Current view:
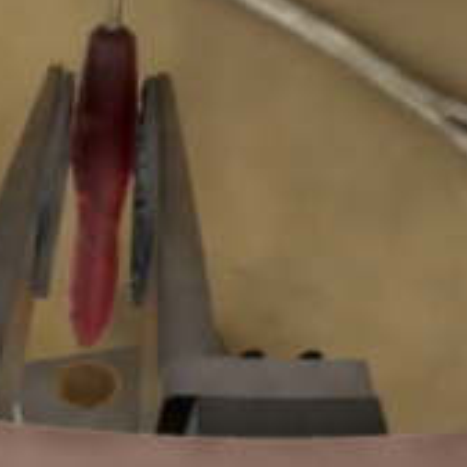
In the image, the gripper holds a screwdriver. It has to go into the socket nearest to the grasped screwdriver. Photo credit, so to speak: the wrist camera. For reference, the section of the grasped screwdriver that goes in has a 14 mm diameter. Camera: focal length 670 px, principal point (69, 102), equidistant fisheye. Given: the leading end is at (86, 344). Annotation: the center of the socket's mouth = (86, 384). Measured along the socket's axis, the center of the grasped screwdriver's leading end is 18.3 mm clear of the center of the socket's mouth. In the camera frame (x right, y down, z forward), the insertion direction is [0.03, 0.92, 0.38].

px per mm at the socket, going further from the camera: 2.1
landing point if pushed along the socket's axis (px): (87, 384)

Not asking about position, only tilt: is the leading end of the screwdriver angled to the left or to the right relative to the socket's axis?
left

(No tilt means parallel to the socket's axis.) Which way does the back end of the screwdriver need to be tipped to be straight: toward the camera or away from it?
The back end needs to be tipped away from the camera.

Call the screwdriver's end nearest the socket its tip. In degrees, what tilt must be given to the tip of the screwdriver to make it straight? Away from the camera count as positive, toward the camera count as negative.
-10°
